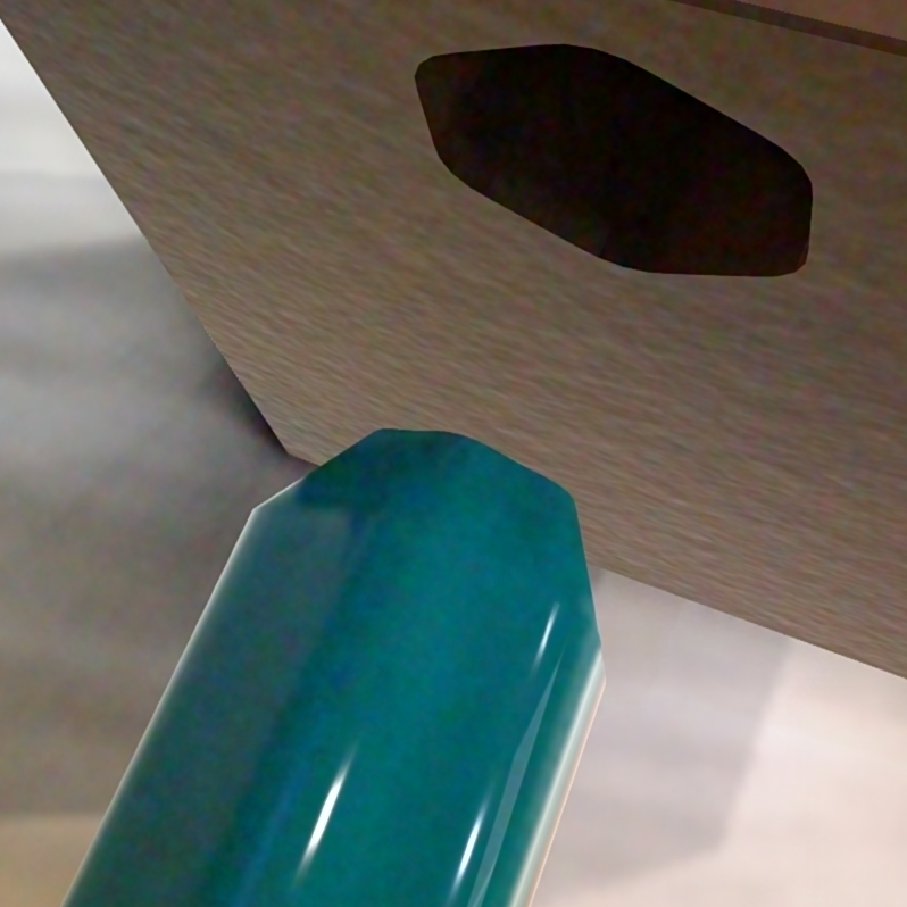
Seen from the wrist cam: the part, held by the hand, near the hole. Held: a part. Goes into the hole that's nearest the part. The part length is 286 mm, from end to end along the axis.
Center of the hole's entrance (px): [610, 170]
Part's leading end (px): [482, 468]
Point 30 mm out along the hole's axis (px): [408, 644]
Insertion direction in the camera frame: [0.40, -0.86, 0.32]
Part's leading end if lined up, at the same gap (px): [483, 469]
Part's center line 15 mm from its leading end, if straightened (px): [372, 726]
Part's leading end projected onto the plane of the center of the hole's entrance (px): [609, 169]
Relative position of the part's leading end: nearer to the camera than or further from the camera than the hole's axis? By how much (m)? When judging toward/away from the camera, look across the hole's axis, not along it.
0.000 m
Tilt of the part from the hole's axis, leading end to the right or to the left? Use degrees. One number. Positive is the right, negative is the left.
-1
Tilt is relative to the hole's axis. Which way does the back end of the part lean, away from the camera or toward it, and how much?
Toward the camera, 5 degrees.
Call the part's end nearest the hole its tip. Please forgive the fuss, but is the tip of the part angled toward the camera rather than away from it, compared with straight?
No
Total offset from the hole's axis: 0.000 m
